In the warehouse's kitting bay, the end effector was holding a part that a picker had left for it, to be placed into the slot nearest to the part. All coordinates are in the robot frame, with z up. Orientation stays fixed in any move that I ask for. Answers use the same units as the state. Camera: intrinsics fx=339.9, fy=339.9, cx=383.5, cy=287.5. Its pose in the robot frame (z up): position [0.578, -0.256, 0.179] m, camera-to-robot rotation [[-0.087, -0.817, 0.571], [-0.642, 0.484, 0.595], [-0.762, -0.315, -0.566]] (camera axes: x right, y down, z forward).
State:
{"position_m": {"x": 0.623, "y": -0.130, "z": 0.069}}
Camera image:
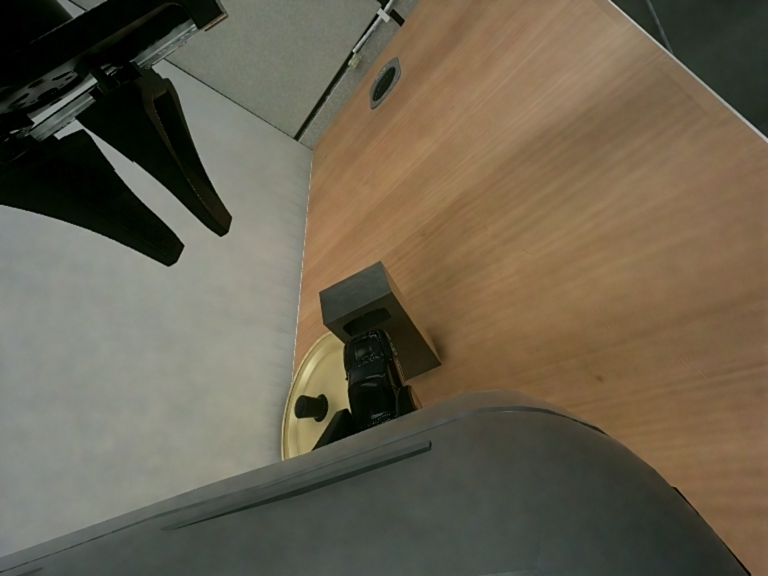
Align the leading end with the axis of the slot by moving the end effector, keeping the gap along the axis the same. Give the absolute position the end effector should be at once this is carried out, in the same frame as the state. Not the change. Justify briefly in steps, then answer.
Now at {"x": 0.623, "y": -0.130, "z": 0.069}
Move by {"x": 0.001, "y": -0.002, "z": -0.002}
x: 0.623 + 0.001 = 0.624
y: -0.130 - 0.002 = -0.132
z: 0.069 - 0.002 = 0.067
Answer: {"x": 0.624, "y": -0.132, "z": 0.067}
